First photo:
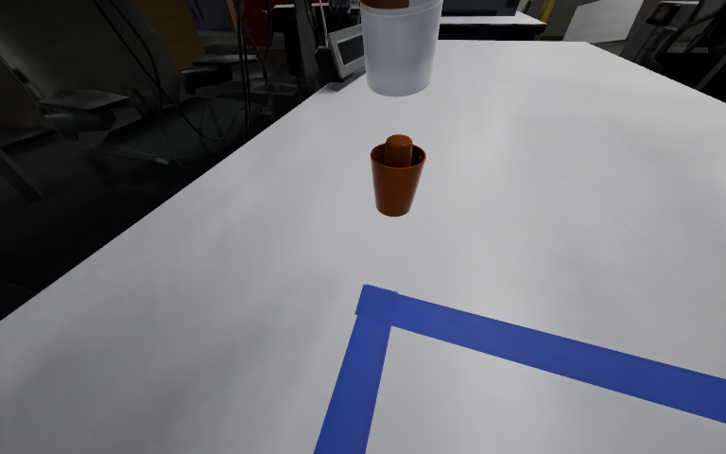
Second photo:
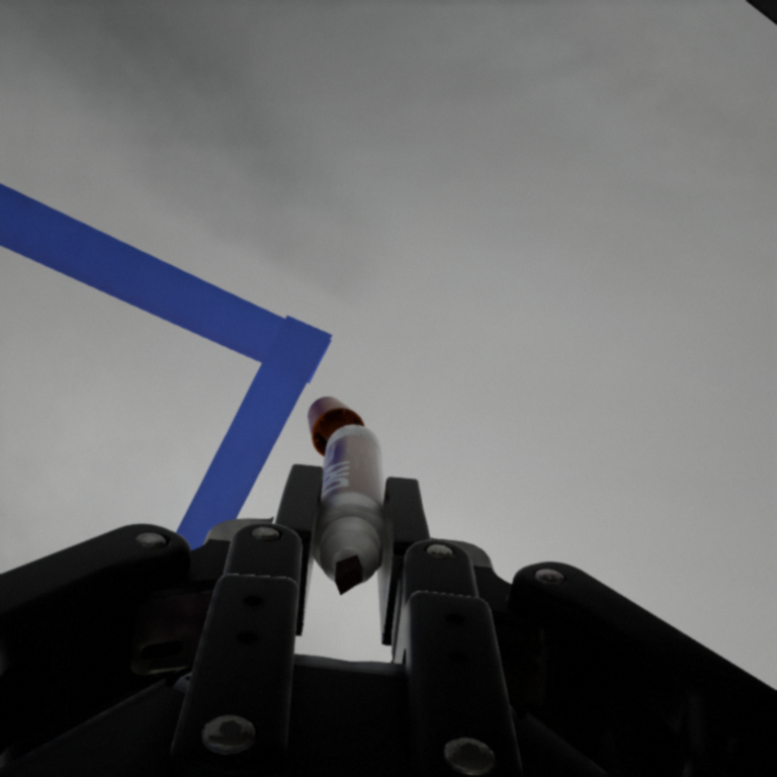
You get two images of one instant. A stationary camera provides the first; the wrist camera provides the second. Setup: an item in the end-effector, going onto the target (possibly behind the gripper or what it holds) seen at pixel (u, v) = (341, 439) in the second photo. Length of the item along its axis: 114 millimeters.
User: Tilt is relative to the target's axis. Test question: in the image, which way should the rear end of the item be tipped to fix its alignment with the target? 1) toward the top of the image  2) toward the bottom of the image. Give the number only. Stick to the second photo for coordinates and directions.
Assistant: 2

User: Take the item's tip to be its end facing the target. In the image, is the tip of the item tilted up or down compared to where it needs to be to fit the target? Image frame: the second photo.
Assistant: down

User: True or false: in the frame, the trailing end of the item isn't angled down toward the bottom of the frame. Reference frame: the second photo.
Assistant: True

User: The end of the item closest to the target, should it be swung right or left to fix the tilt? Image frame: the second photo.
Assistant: It should be swung left.

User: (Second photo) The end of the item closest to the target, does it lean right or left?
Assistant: It leans right.

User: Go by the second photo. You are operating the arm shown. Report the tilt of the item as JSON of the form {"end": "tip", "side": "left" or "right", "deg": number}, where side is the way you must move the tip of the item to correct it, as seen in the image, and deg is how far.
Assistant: {"end": "tip", "side": "left", "deg": 12.5}

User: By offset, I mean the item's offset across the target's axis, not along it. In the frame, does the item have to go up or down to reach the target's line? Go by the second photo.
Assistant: It has to go down in the frame.

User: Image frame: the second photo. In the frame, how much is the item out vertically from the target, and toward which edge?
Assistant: 1.7 mm, toward the top edge
